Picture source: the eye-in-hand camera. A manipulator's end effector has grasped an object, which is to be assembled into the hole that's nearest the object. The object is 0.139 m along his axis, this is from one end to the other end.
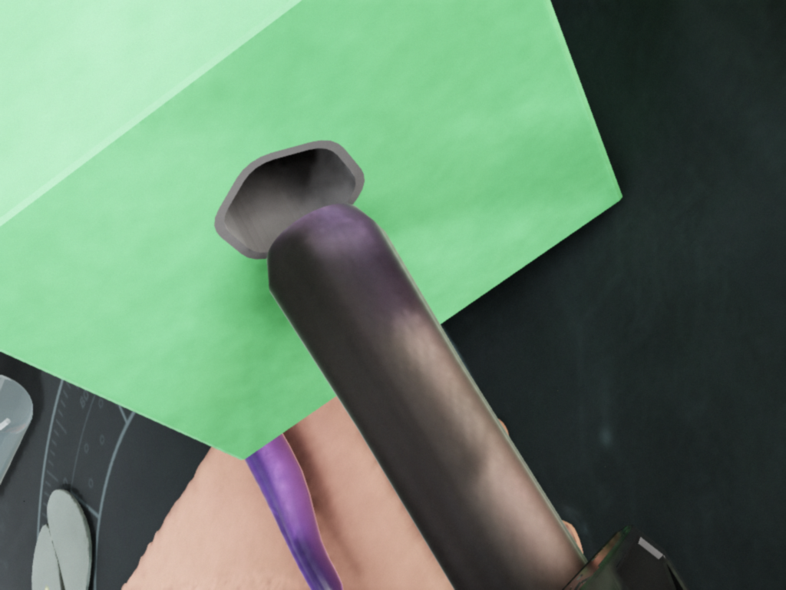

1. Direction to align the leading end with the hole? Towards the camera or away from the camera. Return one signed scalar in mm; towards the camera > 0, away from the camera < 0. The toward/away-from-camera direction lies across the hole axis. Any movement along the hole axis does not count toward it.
+2.4
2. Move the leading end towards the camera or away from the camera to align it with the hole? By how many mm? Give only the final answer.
towards, 2.4 mm
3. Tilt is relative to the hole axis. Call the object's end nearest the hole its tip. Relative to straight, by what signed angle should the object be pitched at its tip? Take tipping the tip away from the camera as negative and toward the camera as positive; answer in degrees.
-9.3°
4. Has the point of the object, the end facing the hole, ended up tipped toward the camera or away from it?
Toward the camera
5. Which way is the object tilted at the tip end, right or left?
Left
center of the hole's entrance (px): [291, 202]
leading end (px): [310, 232]
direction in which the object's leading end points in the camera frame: [-0.50, -0.78, 0.38]
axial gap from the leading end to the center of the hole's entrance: 4.7 mm
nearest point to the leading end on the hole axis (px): [303, 224]
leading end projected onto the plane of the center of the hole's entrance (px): [298, 210]
